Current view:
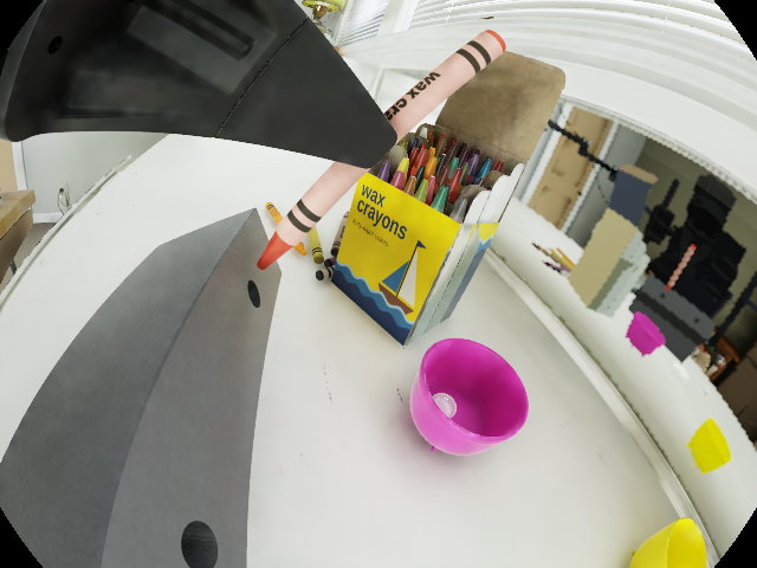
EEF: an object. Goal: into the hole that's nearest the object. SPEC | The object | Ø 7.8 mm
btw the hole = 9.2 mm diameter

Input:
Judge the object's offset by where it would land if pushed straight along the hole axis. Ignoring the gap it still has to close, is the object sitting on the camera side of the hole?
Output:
Yes
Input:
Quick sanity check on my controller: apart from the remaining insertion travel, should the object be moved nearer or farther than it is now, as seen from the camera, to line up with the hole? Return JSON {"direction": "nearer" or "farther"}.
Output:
{"direction": "farther"}
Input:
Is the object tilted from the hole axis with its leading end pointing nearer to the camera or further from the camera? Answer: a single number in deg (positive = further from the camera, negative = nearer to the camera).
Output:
19
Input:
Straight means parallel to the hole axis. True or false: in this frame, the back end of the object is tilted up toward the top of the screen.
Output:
True
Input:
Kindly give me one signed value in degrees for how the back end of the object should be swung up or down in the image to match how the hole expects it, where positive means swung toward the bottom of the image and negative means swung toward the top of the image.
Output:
+27°
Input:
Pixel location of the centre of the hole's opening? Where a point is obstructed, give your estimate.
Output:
(254, 293)
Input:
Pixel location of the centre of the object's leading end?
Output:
(260, 267)
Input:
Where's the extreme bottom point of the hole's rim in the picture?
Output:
(258, 307)
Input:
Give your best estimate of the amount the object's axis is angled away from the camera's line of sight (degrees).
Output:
58°
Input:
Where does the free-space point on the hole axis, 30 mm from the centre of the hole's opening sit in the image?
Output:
(344, 268)
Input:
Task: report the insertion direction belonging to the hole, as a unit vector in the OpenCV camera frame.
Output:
[-0.96, 0.26, -0.03]
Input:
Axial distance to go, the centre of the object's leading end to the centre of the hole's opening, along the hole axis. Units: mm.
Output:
6.2 mm
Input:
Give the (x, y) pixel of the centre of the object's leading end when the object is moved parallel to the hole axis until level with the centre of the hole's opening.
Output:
(242, 272)
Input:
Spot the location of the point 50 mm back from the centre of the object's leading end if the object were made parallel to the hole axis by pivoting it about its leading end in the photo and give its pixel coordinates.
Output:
(424, 221)
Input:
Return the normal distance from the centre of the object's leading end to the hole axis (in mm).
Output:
8.5 mm
